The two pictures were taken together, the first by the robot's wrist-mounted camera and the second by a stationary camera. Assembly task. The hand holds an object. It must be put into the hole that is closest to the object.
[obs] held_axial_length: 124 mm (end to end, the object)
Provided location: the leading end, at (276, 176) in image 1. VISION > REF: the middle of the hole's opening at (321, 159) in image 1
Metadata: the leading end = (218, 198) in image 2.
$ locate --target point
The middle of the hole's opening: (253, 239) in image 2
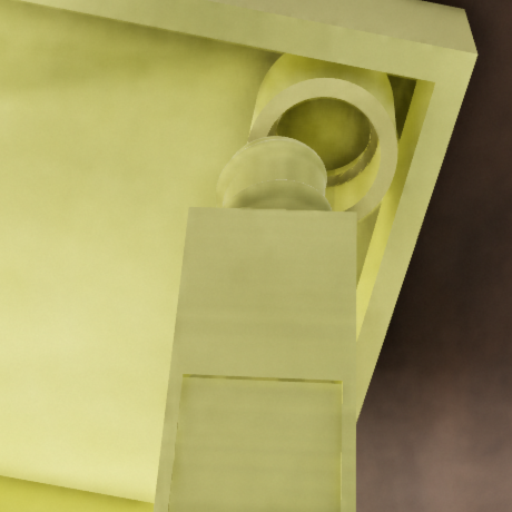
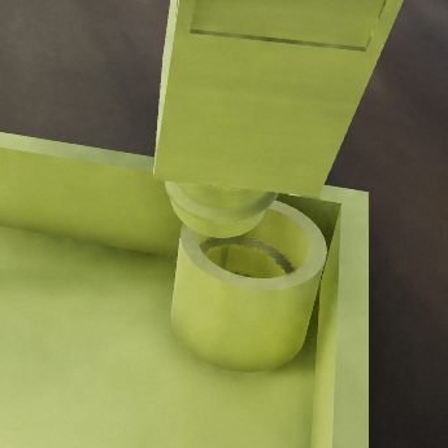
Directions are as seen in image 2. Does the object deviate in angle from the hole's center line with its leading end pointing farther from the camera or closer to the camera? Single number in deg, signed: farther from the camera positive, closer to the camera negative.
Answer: 18

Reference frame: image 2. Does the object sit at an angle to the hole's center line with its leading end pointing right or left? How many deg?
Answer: 4° left

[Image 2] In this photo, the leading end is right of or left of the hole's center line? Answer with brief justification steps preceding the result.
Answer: Leading end at (218, 198), hole at (253, 239)
Gap along the axis ≈ 10.3 mm
Pushed straight in, it lands at (212, 235)
Its miss has a component of 40.7 px left
Scale that way ≈ 4.61 px/mm
Offset = 40.7 / 4.61 = 8.8 mm
Answer: left
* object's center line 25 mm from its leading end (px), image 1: (270, 268)
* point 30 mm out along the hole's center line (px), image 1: (317, 223)
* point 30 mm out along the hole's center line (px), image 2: (275, 124)
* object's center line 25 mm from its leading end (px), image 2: (237, 124)
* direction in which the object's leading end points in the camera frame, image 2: [-0.07, 0.53, 0.85]
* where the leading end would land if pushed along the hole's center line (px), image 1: (279, 156)
